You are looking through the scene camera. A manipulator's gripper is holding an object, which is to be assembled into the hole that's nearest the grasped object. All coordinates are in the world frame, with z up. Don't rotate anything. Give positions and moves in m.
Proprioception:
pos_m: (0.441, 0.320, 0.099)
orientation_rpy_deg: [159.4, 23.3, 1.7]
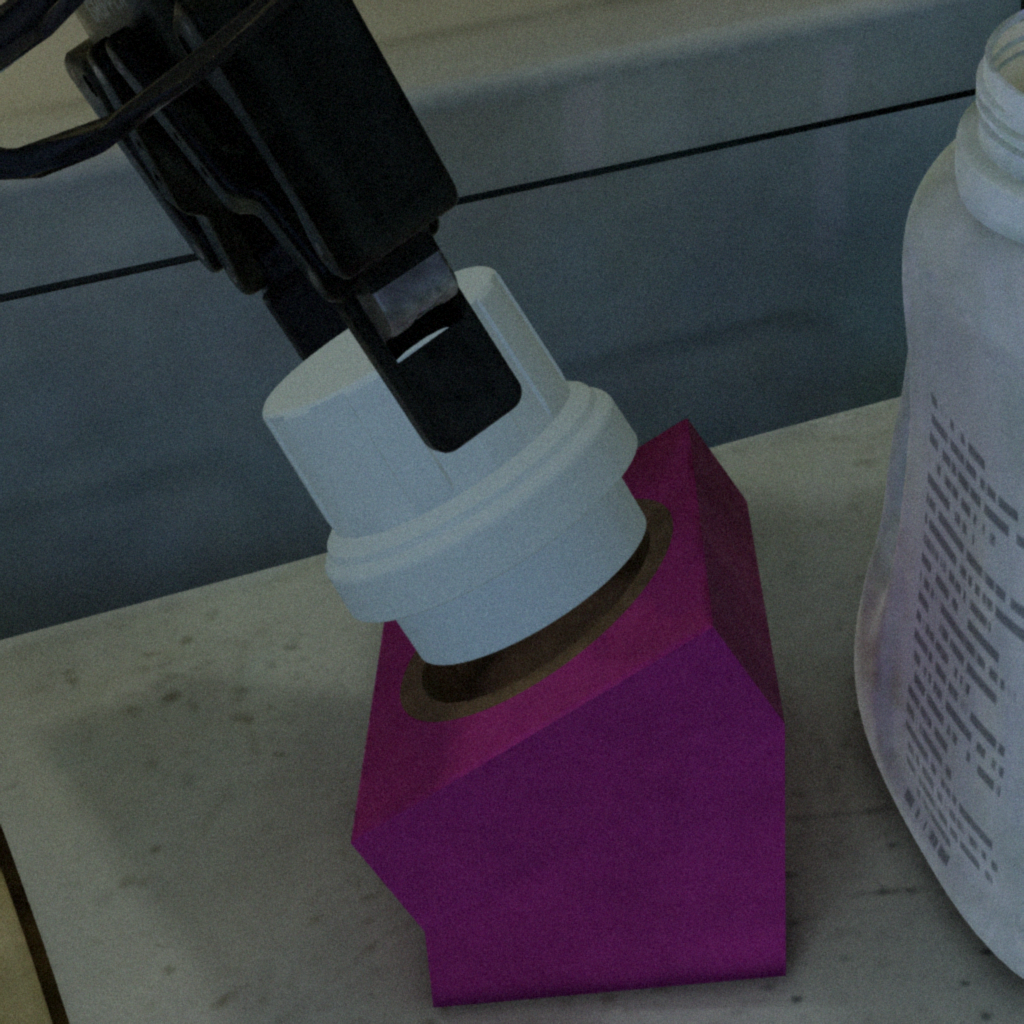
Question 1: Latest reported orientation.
[159.4, 23.3, 1.7]
